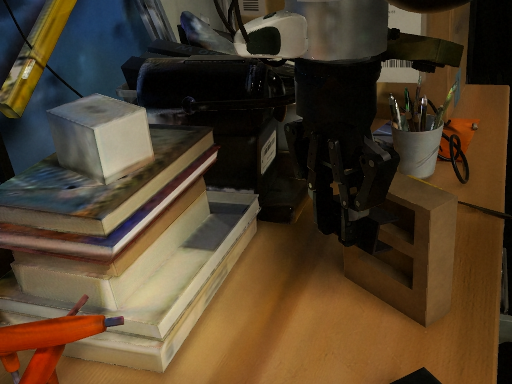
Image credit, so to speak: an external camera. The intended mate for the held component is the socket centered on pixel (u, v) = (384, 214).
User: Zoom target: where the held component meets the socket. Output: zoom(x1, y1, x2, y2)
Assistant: zoom(290, 150, 430, 290)
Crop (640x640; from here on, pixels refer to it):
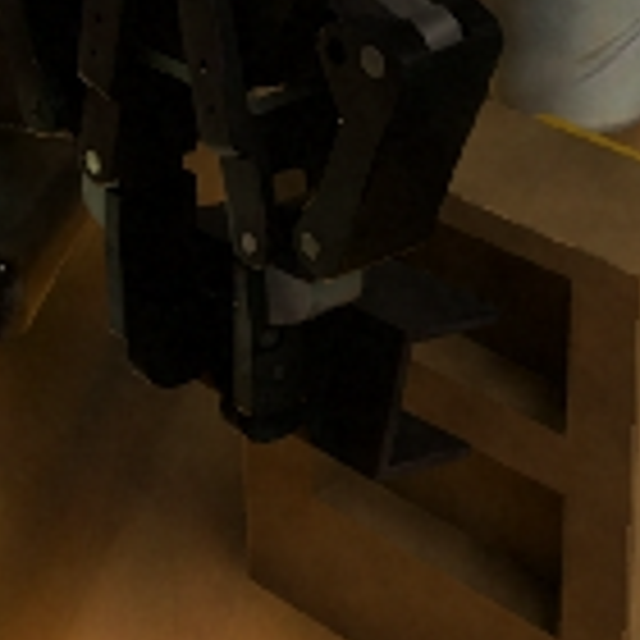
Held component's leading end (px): [361, 319]
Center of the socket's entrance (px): [431, 293]
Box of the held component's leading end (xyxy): [234, 190, 502, 458]
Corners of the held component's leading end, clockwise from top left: [258, 190], [502, 308], [470, 458], [234, 329]
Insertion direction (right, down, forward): [0.81, -0.34, 0.48]
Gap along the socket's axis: 5.6 mm
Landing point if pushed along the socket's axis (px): [378, 311]

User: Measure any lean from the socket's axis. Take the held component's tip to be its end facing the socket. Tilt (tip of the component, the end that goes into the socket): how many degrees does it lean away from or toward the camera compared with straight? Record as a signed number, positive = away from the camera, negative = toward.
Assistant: 10°

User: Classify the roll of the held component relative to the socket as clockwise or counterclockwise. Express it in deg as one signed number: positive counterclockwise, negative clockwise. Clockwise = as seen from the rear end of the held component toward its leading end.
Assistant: -1

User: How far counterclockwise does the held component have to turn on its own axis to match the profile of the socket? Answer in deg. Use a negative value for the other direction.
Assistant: 1

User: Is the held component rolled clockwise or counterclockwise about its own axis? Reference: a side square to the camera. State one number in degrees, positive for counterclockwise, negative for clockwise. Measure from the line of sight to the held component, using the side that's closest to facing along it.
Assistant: -31

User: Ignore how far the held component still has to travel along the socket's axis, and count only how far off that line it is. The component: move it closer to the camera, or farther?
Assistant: Closer

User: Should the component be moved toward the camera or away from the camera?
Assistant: toward the camera

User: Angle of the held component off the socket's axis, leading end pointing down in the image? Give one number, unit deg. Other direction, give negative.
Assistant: 10
